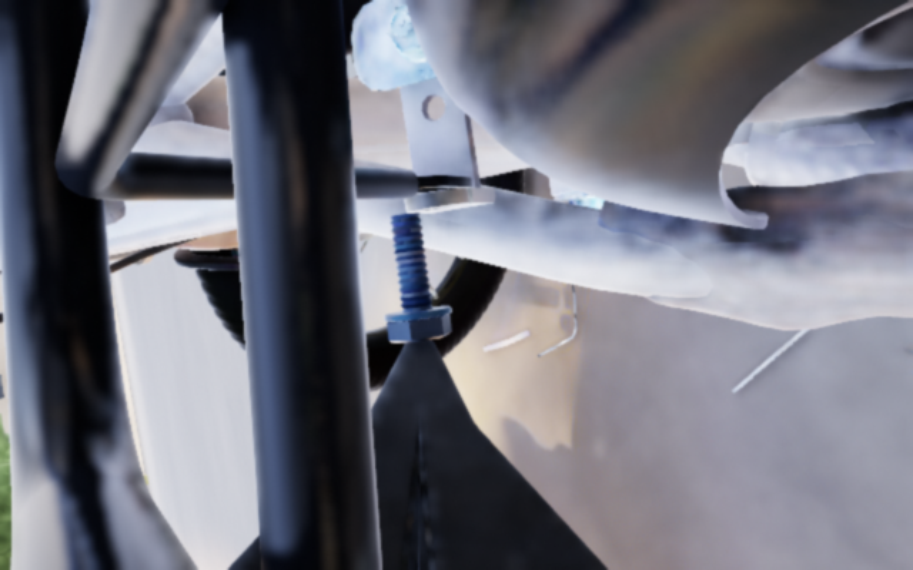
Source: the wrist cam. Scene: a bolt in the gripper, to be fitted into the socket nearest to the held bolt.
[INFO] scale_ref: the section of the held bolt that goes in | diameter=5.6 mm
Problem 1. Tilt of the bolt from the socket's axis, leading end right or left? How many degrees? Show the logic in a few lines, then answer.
Leading end at [404, 214]
20 mm back along its center line: [419, 327]
If it were straight, that would be at [420, 327]
The difference has a component of 0.8 px left
At about 5.67 px/mm, that's 0.8 / 5.67 = 0.1 mm
Its rear end leans asin(0.1 / 20) = 0° that way
So: 0°

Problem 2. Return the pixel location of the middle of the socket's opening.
[438, 208]

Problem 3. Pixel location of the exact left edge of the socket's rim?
[419, 210]

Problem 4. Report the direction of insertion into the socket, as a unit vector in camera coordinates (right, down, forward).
[-0.14, -0.99, -0.03]

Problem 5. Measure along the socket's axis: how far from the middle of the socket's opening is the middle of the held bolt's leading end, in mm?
1.0 mm

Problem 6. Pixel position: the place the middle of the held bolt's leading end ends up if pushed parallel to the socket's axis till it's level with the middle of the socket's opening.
[403, 209]

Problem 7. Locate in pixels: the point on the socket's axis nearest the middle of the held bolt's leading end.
[439, 213]
